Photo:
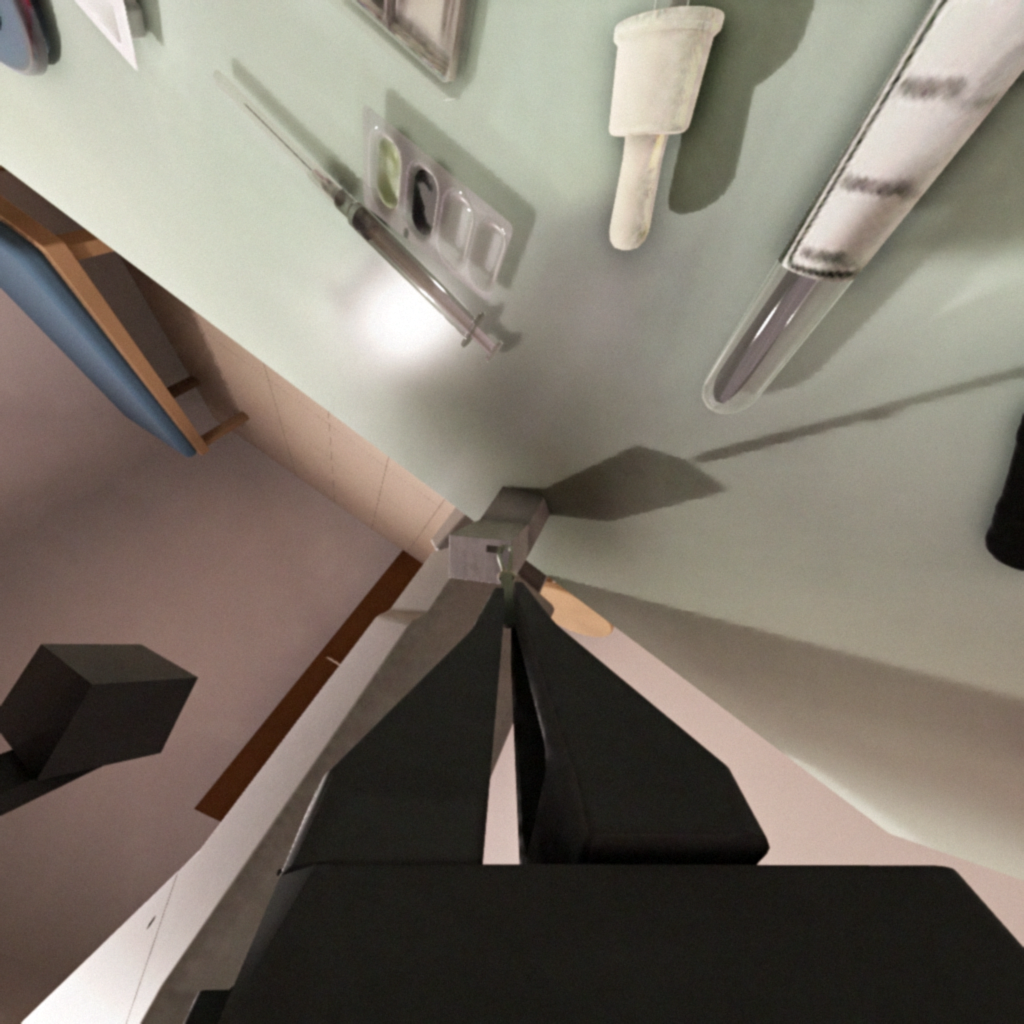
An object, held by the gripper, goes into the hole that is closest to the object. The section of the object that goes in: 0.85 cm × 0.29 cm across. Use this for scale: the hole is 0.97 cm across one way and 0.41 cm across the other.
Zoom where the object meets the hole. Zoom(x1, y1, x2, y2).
zoom(460, 500, 560, 600)
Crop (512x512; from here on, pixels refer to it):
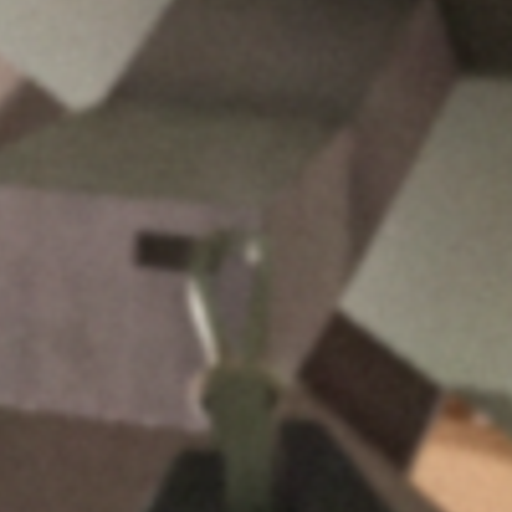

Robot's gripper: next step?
Tilt the object's tail end 15 degrees left and 2 degrees up in the image, pivoting on its leading end. Turn it 6 degrees clockwise, as seen from its tail end. Move the object 6.3 mm left and 2.2 mm down in the image. Then slide it straight in.
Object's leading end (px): (229, 240)
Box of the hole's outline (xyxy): [134, 230, 222, 276]
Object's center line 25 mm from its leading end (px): (234, 318)
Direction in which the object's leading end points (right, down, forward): [-0.04, -0.18, 0.98]
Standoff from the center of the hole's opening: 1.9 mm
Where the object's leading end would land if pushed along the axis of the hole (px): (234, 236)
